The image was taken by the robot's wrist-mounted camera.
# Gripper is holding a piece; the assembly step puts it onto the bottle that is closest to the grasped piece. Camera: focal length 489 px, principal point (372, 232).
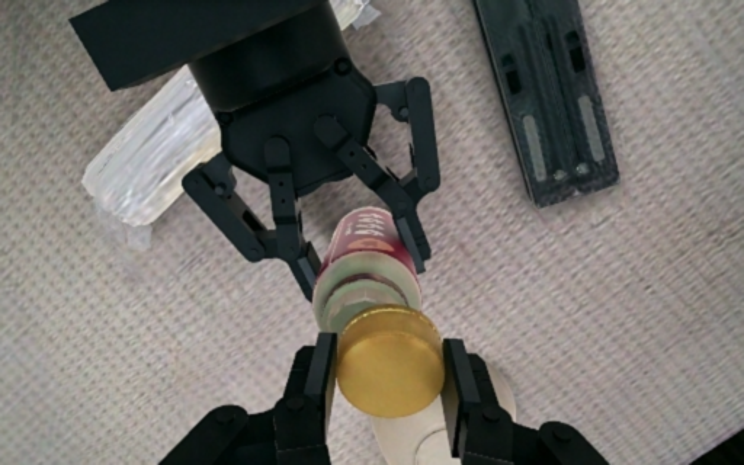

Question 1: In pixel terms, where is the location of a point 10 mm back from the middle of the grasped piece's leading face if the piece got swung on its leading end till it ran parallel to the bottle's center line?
(390, 359)

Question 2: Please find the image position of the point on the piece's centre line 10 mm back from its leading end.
(390, 364)

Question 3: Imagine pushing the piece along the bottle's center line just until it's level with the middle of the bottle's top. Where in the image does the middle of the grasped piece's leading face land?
(389, 337)

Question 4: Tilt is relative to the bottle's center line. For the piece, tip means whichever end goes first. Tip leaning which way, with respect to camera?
Toward the camera.

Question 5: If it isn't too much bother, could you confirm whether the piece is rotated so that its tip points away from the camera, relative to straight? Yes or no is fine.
No

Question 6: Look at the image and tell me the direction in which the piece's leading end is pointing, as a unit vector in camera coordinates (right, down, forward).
[0.03, -0.42, 0.91]

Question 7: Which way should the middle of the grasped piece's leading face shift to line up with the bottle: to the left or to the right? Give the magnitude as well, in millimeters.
10 mm left

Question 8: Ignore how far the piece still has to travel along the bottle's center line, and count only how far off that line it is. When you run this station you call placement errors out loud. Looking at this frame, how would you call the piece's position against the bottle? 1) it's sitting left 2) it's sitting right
2

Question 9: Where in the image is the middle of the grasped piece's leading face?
(390, 347)

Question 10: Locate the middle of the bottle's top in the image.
(365, 337)
